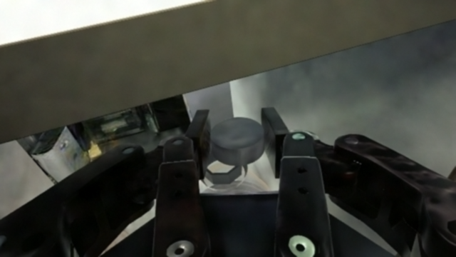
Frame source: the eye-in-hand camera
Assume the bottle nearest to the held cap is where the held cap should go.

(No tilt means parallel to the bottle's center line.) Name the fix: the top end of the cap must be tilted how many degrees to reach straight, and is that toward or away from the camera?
6 degrees toward the camera

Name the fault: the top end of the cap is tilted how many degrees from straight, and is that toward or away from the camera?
6 degrees away from the camera

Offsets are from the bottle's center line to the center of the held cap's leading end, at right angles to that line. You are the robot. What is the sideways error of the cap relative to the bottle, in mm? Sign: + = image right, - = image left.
+9.9 mm

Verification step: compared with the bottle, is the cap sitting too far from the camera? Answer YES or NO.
YES

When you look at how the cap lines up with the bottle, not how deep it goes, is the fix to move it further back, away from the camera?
No
